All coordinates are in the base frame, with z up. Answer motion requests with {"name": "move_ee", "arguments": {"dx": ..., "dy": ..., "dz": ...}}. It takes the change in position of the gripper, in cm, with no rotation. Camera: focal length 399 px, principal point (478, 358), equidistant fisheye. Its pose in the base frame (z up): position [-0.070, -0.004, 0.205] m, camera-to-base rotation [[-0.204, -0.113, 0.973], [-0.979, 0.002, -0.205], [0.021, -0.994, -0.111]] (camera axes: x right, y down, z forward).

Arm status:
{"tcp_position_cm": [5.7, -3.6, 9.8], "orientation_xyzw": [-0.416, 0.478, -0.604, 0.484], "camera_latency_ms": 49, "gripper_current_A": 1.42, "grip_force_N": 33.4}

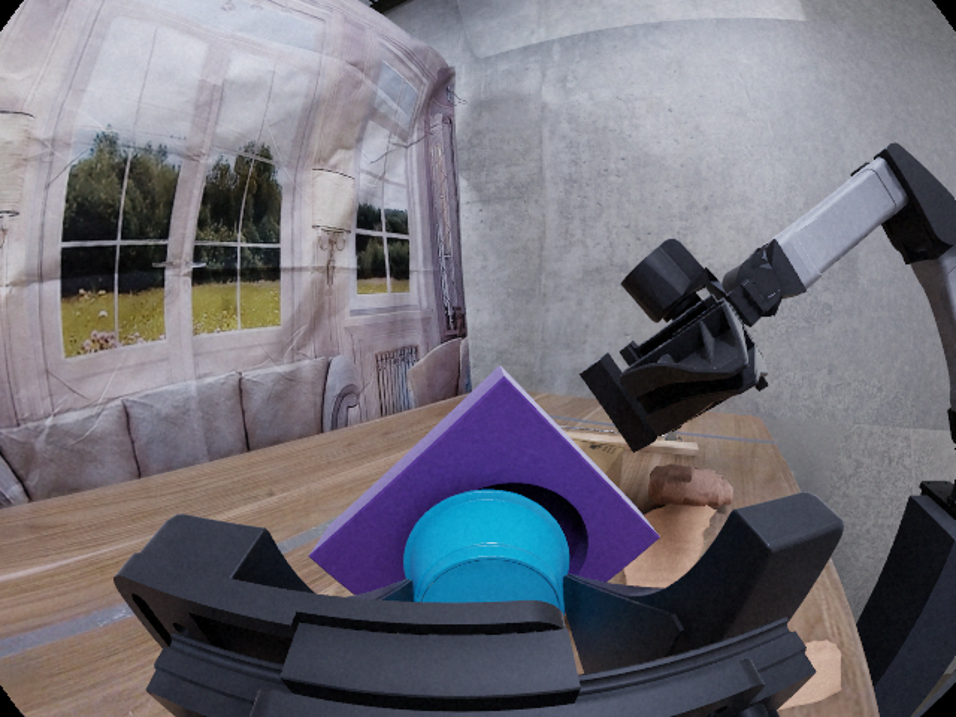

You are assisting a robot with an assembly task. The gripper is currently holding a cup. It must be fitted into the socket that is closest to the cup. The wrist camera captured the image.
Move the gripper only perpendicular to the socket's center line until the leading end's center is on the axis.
{"name": "move_ee", "arguments": {"dx": -0.2, "dy": -1.1, "dz": 0.1}}

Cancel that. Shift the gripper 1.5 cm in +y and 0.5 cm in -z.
{"name": "move_ee", "arguments": {"dx": 0.0, "dy": 1.5, "dz": -0.5}}
